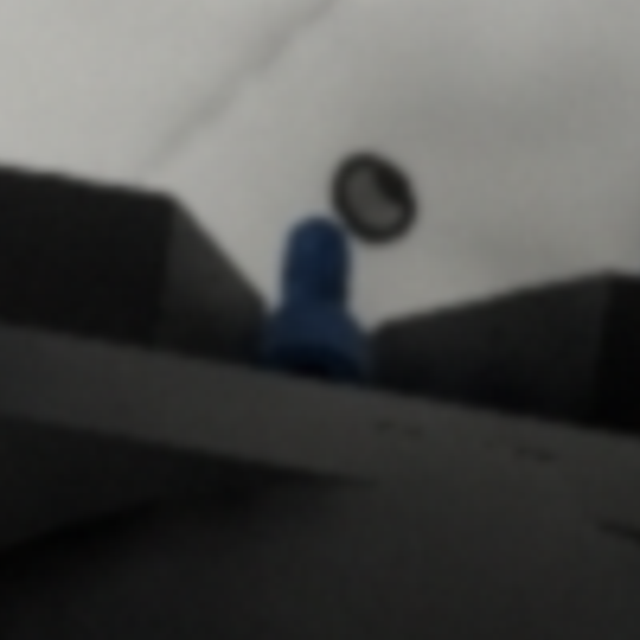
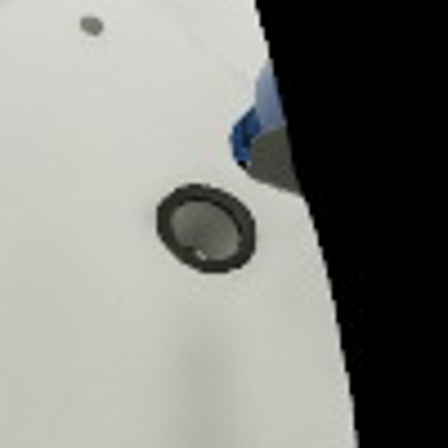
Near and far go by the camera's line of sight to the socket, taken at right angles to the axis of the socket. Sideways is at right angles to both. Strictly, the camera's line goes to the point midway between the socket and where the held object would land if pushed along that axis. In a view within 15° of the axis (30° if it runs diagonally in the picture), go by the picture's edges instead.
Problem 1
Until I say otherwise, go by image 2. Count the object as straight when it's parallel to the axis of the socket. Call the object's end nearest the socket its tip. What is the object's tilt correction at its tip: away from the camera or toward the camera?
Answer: The tip needs 26° toward the camera.
